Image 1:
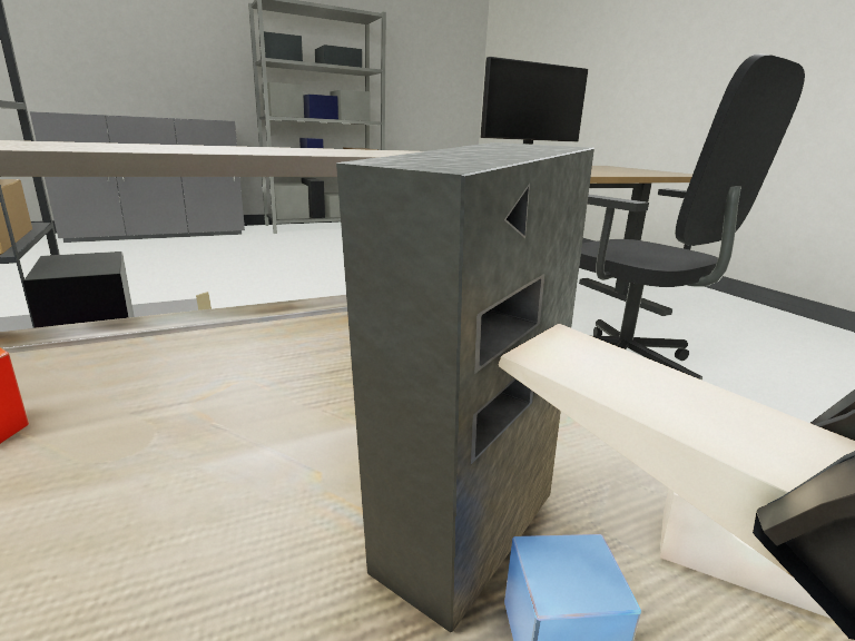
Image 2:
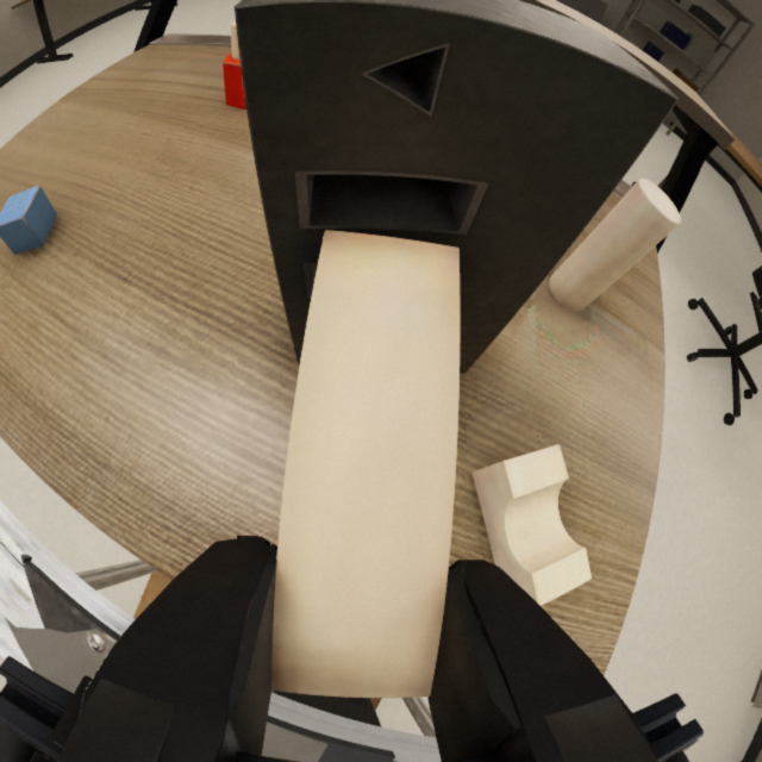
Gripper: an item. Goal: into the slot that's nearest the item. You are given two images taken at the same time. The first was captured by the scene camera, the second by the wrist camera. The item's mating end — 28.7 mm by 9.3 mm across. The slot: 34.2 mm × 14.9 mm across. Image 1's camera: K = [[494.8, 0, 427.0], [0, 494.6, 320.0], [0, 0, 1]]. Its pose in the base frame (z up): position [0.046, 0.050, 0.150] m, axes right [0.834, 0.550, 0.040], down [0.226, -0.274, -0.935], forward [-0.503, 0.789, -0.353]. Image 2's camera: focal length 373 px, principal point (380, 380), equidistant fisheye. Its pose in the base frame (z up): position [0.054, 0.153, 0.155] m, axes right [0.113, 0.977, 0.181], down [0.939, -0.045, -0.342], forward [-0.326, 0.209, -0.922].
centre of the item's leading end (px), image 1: (528, 342)
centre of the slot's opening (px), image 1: (512, 319)
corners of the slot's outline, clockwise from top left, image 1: (481, 314), (541, 277), (537, 323), (479, 367)
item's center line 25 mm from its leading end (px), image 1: (611, 386)
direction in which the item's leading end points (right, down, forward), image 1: [-0.71, -0.41, 0.57]
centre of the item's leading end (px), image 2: (392, 239)
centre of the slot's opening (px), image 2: (390, 202)
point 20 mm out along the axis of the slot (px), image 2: (398, 278)
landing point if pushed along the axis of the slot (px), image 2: (390, 222)
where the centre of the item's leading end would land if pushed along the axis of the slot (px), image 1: (512, 337)
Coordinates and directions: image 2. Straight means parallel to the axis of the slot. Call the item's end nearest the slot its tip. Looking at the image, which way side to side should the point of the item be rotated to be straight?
Left
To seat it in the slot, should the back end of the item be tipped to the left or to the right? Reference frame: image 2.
right
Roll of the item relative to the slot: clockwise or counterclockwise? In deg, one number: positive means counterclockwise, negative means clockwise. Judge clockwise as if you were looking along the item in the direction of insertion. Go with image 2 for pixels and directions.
-0.6
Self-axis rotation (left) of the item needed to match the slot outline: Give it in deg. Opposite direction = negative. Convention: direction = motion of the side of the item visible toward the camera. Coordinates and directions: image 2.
0.6
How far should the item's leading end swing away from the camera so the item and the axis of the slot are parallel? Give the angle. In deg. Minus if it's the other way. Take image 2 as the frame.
6.9
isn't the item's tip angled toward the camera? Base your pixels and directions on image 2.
yes
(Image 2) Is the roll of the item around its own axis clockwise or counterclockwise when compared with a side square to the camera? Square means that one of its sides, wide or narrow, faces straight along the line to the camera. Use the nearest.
clockwise
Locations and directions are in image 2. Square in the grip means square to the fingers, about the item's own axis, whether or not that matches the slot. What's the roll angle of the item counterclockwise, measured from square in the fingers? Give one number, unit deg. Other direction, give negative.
-0.2
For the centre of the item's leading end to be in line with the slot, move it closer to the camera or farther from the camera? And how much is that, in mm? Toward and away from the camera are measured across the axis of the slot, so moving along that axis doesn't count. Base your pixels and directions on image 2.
6.0 mm closer
